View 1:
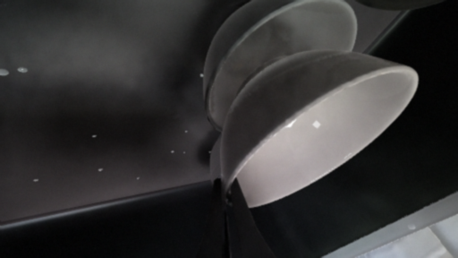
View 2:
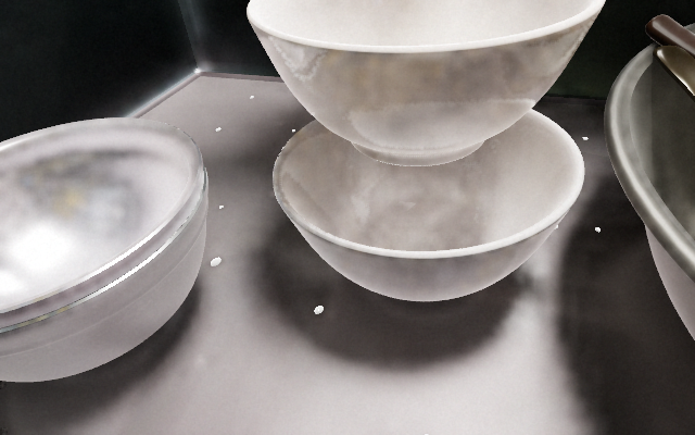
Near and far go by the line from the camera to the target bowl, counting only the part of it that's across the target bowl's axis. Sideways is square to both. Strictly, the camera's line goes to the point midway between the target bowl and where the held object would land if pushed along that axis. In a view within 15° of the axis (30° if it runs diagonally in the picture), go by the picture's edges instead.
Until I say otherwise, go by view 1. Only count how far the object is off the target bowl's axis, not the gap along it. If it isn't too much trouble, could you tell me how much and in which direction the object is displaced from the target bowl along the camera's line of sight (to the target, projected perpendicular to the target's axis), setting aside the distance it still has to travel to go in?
7.8 mm toward the camera
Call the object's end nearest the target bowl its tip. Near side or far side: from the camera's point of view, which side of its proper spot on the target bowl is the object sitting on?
Near side
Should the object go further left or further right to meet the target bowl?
right
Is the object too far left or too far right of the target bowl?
left
